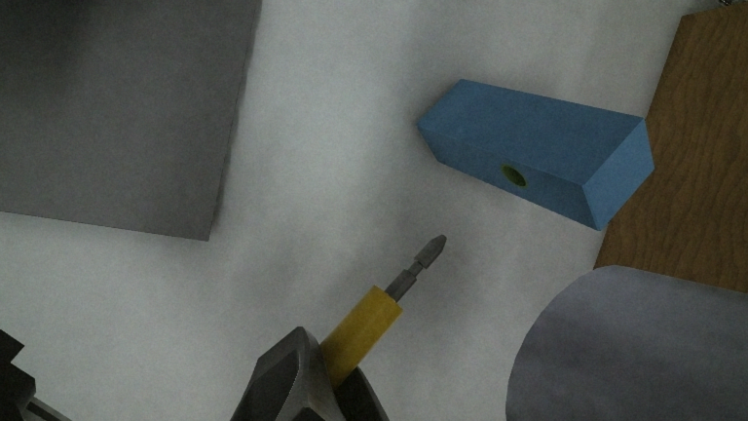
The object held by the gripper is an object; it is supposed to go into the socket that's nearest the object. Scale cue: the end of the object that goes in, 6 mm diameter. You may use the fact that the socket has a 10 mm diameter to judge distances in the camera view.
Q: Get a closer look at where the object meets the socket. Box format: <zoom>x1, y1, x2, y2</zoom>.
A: <zoom>350, 110, 580, 340</zoom>
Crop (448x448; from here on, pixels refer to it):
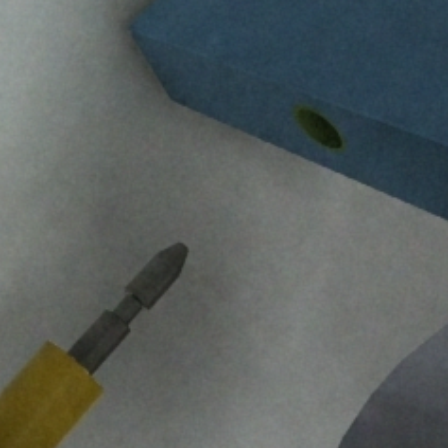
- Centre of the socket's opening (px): (319,128)
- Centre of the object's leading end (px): (184,245)
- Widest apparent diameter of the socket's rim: 56 px
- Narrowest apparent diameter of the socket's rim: 22 px
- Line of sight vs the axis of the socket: 67.4°
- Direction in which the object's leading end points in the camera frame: [0.67, -0.71, 0.21]
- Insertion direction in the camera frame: [0.69, -0.71, 0.15]
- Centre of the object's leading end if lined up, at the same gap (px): (203,254)
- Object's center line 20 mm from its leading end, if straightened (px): (109,326)
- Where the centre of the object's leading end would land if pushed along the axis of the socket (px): (296,125)

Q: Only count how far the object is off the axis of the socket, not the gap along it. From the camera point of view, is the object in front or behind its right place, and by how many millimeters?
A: Behind, 5.8 mm

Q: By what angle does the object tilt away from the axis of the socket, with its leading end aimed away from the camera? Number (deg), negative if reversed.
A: 2.9

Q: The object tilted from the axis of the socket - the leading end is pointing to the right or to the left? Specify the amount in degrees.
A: 1.2° left
